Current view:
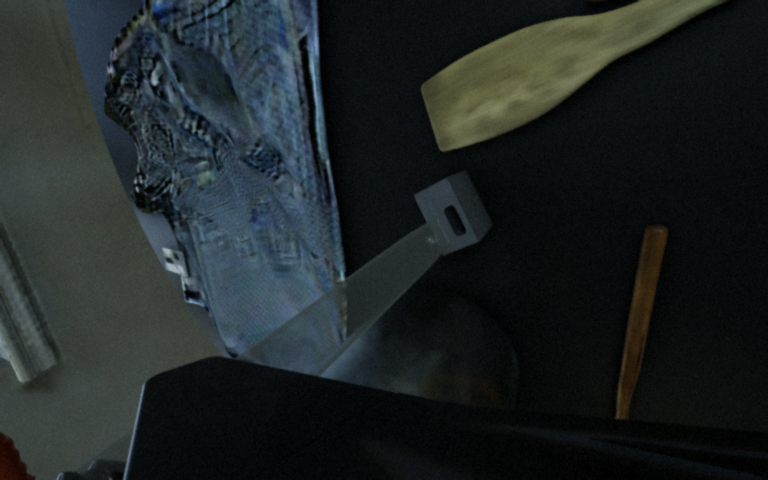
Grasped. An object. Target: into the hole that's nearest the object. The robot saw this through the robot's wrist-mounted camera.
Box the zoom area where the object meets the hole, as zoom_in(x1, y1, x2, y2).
zoom_in(360, 170, 490, 300)
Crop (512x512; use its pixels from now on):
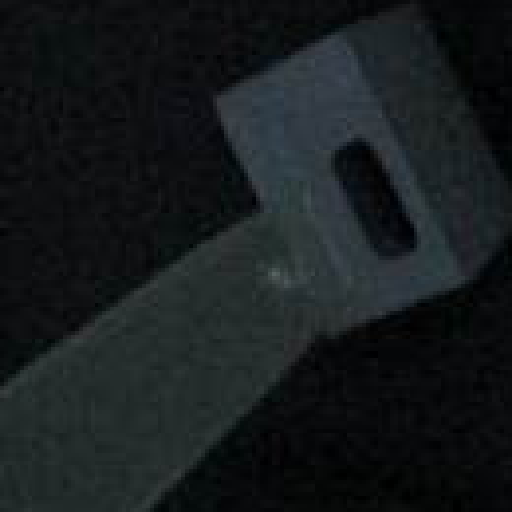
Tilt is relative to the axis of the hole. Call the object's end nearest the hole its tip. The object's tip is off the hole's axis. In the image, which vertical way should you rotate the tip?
Up
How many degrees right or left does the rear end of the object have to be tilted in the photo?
4° left.
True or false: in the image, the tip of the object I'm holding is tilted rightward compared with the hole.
False
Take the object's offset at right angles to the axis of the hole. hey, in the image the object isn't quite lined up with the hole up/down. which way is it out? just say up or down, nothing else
down
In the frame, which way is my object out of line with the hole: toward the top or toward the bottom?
bottom
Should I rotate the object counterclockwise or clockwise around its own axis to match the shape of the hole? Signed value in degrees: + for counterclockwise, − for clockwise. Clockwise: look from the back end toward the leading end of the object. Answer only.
1
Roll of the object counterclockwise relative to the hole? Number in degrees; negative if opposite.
-1
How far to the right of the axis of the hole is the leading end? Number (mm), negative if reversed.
-2.3
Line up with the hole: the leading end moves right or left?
Right
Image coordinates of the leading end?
[319, 246]
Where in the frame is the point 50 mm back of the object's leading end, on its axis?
[203, 337]
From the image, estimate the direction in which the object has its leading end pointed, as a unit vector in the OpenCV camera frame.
[0.41, -0.23, 0.88]
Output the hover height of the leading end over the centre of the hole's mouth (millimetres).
19.2 mm
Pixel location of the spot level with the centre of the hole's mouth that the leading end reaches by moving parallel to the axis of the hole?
[358, 214]
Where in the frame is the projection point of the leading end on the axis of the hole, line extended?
[335, 231]
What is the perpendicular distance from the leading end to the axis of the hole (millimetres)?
3.4 mm
